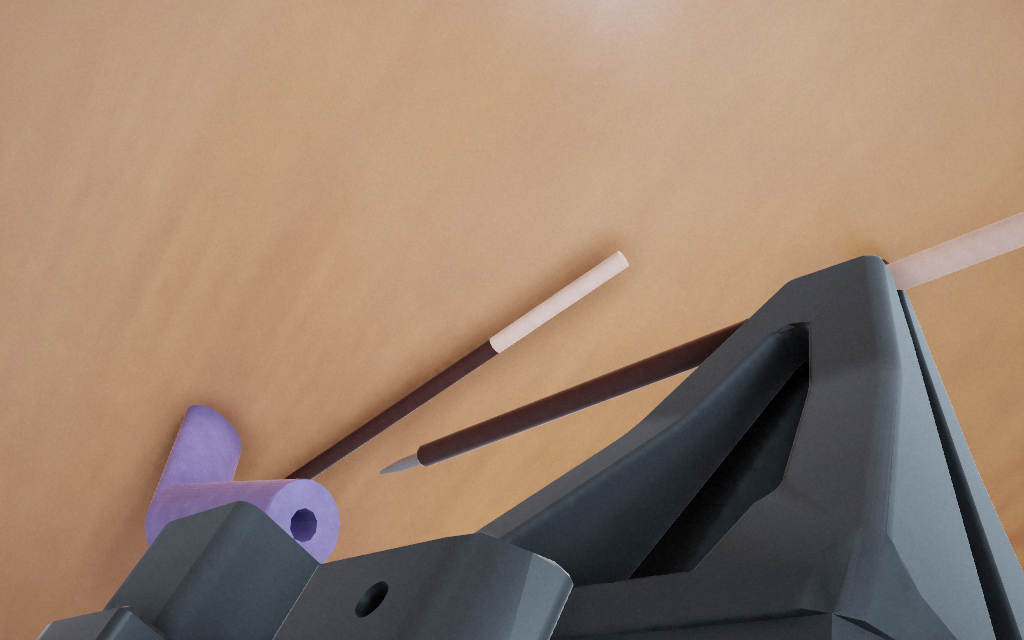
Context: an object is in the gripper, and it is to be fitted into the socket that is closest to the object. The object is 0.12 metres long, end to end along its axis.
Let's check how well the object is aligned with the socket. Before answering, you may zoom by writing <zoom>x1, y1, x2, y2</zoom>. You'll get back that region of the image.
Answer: <zoom>270, 300, 570, 600</zoom>
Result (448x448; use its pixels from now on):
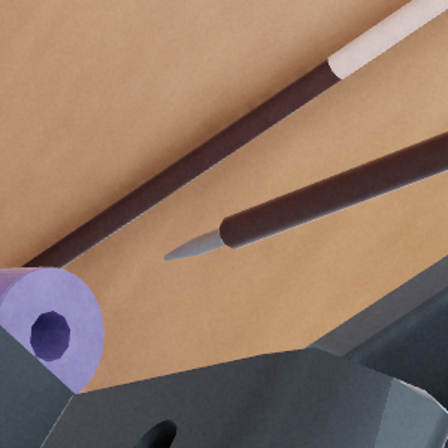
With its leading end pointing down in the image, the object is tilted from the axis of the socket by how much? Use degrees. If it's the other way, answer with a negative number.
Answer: +13
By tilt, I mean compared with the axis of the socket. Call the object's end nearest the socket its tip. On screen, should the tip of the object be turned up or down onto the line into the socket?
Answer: up
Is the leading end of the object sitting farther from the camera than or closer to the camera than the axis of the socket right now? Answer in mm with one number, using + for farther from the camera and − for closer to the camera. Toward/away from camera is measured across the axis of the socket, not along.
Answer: +3.5
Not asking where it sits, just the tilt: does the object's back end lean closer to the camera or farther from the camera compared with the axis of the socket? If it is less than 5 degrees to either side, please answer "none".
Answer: none
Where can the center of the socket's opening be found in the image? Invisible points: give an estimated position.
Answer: (50,336)
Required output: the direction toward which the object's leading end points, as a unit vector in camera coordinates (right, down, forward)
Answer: [-0.73, 0.33, 0.59]
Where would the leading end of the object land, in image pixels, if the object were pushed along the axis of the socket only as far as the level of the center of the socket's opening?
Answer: (73,262)
